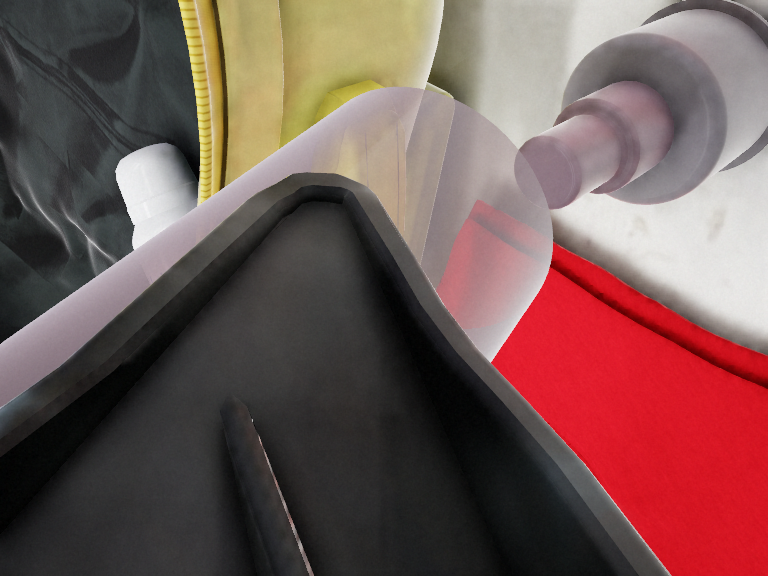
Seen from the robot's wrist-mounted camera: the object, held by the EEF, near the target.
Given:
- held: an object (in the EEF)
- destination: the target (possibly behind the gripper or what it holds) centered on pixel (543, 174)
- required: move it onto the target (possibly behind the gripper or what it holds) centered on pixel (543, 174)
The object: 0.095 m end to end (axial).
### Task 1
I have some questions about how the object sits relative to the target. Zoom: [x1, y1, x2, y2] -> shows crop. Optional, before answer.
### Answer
[280, 0, 690, 410]
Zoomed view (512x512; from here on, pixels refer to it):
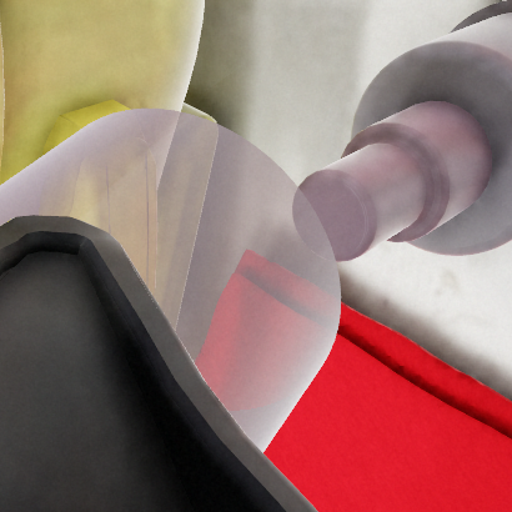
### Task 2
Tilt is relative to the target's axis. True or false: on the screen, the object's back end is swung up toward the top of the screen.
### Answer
False
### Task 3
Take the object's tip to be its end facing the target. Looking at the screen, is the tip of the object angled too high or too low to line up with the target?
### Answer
Too high
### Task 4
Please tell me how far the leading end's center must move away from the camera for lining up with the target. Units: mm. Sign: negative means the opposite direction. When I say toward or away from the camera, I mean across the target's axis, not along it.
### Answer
-4.9
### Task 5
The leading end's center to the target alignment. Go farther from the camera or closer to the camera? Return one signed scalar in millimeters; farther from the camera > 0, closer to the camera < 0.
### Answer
-4.9
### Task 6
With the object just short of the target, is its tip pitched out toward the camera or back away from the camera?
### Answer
Back away from the camera
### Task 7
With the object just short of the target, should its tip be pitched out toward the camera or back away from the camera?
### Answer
Out toward the camera
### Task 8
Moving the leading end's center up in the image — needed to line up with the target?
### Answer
no
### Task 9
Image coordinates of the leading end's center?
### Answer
[178, 271]
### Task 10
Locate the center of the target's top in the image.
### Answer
[329, 218]
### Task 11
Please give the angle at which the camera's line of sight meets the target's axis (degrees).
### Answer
36°
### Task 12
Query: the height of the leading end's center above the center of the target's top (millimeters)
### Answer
31.6 mm
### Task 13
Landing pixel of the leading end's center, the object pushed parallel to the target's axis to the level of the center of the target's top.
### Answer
[297, 209]
